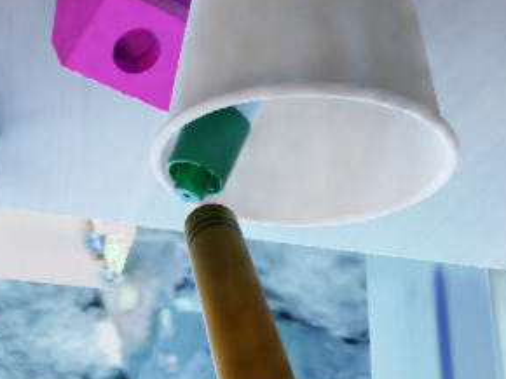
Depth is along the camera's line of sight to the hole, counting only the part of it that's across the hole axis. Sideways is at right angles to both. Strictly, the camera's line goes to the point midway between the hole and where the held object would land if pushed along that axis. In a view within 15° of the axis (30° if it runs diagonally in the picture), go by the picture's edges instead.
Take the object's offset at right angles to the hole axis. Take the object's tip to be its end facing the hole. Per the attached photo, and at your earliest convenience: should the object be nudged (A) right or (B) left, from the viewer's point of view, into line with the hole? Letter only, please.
A
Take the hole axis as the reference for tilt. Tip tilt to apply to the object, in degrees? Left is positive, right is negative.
+5°
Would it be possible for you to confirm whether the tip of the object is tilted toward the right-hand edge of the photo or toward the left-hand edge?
It is tilted toward the right-hand edge.
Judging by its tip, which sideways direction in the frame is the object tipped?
Right
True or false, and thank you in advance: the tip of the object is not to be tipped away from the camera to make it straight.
True
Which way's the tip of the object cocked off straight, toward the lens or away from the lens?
Away
